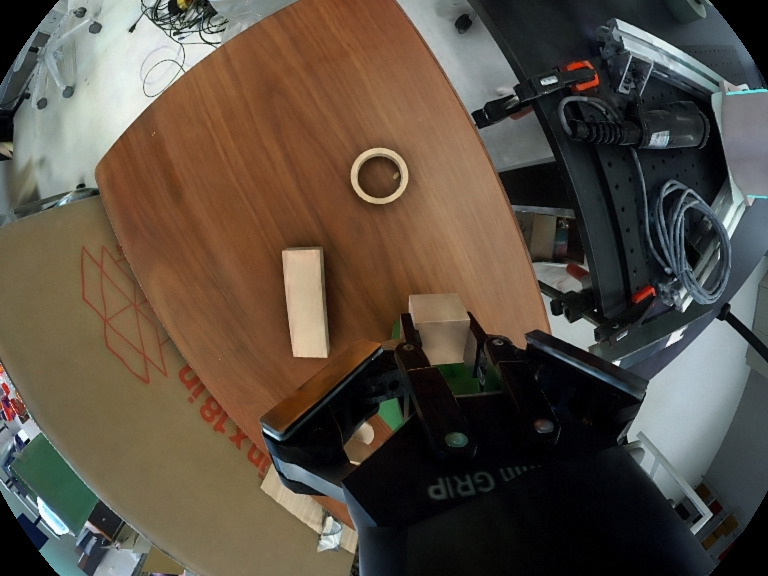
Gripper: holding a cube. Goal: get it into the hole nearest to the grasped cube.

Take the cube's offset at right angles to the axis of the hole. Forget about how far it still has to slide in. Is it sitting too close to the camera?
Yes
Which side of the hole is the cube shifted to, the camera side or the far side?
The camera side, 8 mm.
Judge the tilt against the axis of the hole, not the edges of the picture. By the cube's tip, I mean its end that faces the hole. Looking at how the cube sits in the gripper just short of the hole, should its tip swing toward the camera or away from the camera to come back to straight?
Its tip should swing 10° toward the camera.
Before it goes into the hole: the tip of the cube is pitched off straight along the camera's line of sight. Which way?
Away from the lens
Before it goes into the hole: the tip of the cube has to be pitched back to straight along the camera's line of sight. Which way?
Toward the lens
